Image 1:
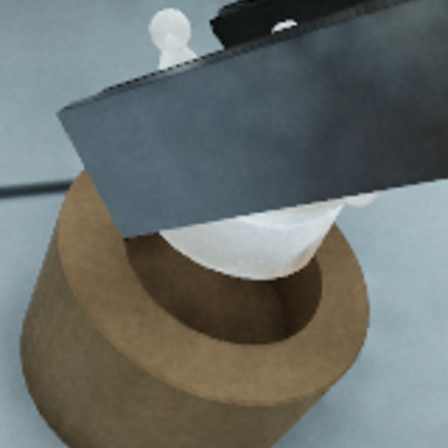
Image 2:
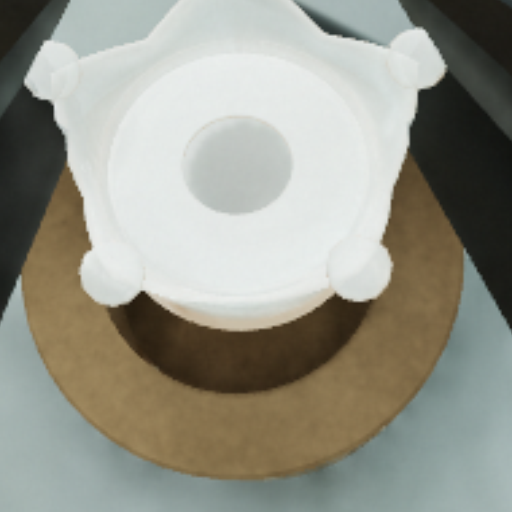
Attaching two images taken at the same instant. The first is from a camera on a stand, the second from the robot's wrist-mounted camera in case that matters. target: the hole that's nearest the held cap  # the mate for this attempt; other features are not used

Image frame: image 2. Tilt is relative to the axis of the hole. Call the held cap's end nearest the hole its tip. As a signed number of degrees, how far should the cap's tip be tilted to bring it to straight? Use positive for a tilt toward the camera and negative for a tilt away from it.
-3.6°
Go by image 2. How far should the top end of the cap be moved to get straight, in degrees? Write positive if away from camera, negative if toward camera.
-3.6°
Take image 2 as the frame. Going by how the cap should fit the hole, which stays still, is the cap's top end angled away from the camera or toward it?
The top end is angled 3.6 degrees away from the camera.
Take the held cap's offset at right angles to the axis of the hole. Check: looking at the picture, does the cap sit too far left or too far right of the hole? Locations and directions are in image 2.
Too far right
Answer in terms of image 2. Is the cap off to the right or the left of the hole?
It's off to the right.
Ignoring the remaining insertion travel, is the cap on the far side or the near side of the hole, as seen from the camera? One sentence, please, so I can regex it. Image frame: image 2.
It is on the far side.
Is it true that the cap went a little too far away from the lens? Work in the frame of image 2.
Yes
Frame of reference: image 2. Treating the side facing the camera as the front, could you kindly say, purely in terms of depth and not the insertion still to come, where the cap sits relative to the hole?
Behind it
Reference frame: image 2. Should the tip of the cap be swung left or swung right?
It should be swung right.
